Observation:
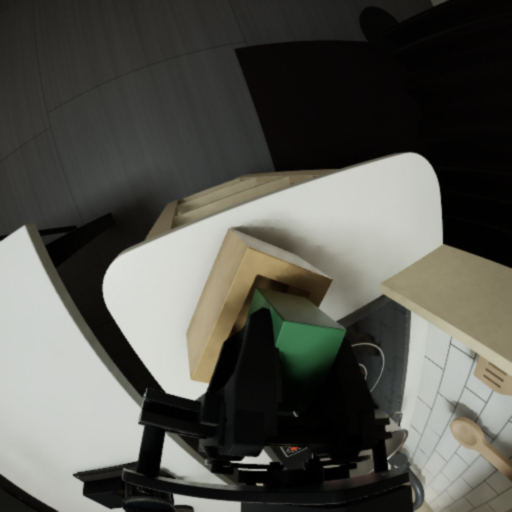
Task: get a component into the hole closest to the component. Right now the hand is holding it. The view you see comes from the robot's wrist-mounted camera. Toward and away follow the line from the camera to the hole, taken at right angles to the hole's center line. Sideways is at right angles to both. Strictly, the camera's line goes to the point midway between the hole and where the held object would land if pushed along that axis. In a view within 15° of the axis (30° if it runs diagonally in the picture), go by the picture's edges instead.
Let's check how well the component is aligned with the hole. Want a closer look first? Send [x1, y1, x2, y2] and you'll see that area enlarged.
[200, 220, 380, 400]
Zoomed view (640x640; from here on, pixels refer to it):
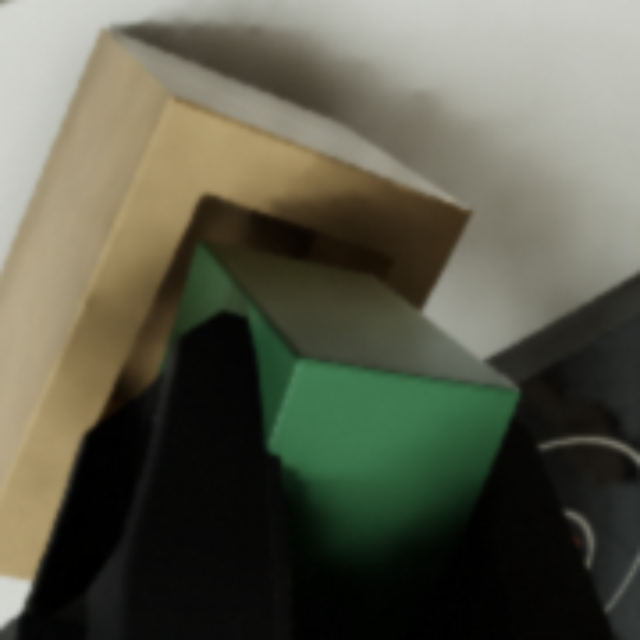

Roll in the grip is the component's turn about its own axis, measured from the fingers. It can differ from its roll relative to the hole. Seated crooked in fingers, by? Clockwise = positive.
-7°

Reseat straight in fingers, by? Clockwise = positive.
+7°

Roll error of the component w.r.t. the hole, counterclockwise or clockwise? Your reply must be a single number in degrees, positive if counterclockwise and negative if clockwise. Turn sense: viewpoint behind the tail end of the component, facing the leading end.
+6

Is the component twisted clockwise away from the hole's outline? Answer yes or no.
No

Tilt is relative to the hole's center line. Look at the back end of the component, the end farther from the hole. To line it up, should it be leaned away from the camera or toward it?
Away

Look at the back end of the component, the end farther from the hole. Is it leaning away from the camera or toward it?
Toward it

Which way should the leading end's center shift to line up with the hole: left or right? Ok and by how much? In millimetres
0.4 mm right

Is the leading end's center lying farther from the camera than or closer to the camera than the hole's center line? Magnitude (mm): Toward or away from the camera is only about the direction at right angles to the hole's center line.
0.5 mm farther

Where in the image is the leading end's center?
x=247, y=388

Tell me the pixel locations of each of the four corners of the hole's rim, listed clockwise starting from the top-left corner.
x=202, y=191, x=396, y=258, x=264, y=505, x=75, y=468

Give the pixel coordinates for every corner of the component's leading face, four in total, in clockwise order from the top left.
x=198, y=236, x=374, y=274, x=288, y=515, x=120, y=495

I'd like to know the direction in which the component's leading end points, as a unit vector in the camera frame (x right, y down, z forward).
[-0.24, -0.17, 0.96]

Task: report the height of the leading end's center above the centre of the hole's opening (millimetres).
4.8

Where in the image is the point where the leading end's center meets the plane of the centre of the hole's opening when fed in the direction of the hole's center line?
x=235, y=370
